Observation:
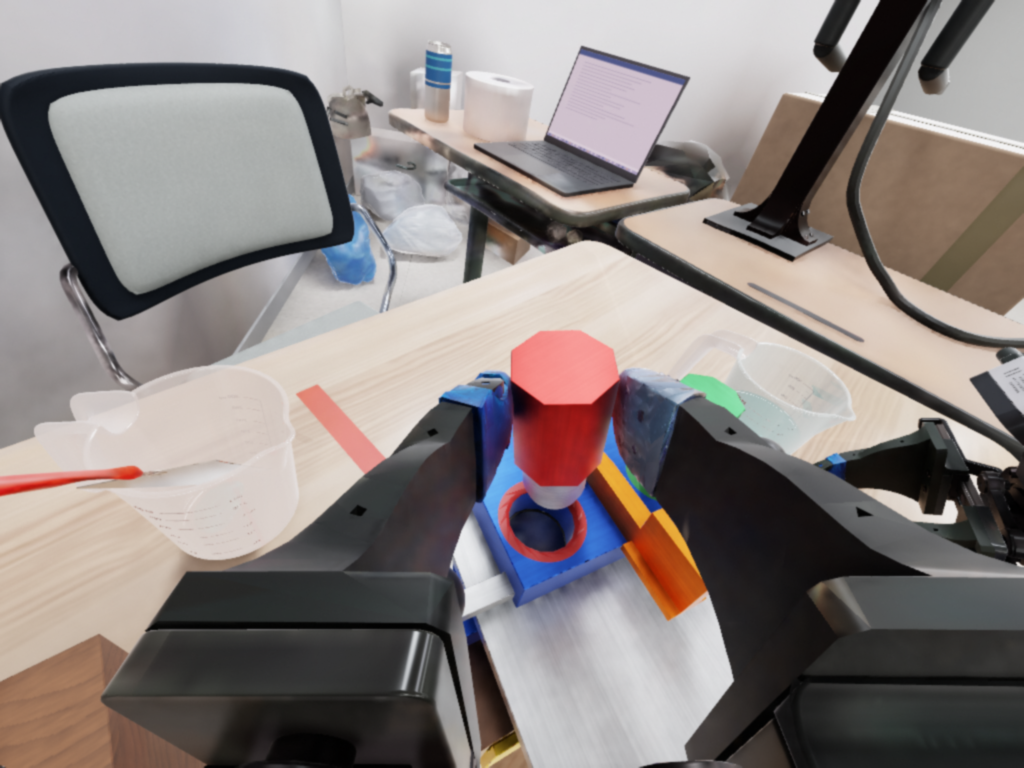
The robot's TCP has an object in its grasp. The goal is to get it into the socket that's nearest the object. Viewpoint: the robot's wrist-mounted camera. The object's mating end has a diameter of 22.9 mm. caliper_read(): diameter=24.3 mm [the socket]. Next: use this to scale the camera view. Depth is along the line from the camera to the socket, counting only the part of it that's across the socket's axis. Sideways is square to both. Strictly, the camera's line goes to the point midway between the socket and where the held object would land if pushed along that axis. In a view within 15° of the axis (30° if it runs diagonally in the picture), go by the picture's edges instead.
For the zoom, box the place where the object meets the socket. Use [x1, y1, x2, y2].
[410, 310, 710, 610]
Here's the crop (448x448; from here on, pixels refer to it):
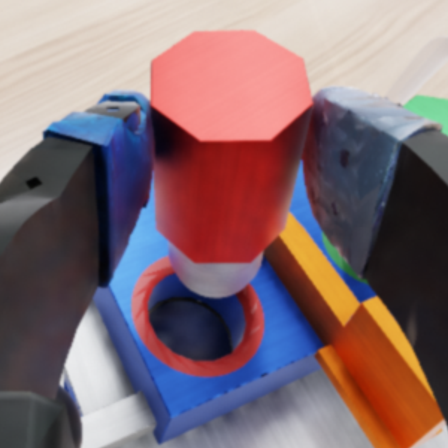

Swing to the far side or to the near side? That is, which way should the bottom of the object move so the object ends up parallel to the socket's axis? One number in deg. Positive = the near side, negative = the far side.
8

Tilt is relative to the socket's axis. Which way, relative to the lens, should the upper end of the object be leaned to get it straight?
Away from the lens

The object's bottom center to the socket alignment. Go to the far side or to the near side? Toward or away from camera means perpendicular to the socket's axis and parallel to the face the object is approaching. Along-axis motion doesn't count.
near side

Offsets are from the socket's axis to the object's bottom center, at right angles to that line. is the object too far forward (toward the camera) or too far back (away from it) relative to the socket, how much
too far back, 11.4 mm

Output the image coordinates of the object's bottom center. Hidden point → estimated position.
(214, 260)

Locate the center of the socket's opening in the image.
(198, 310)

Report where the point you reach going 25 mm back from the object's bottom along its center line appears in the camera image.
(218, 203)

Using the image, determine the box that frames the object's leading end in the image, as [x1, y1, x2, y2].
[172, 224, 256, 299]

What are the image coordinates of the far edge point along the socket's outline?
(214, 269)

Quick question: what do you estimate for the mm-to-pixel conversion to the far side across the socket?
3.6

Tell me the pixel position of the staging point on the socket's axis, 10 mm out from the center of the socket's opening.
(207, 287)

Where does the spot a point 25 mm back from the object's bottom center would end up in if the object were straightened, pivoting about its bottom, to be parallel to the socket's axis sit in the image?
(239, 197)

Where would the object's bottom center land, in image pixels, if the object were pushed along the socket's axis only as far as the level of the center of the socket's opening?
(209, 272)
